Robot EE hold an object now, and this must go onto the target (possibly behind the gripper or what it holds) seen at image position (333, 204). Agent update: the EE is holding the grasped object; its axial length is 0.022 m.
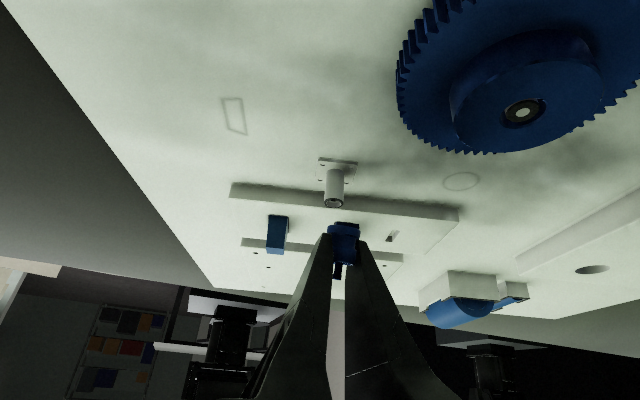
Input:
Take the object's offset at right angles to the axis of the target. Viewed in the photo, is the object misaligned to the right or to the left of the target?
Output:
Right
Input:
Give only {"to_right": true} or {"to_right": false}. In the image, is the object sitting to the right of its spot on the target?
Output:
{"to_right": true}
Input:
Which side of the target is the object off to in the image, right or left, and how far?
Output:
Right, 5.1 mm
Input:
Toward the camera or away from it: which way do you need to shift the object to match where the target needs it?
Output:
Toward
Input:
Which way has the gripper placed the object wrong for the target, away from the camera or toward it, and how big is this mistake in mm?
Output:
Away from the camera, 9.2 mm.
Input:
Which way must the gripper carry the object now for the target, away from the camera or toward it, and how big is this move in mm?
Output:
Toward the camera, 9.2 mm.
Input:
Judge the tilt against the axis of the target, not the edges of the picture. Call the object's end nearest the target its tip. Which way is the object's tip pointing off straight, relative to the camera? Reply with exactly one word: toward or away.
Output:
toward
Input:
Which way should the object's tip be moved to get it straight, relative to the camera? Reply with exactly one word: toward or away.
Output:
away
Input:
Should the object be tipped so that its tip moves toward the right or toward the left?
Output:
Its tip should move toward the left.
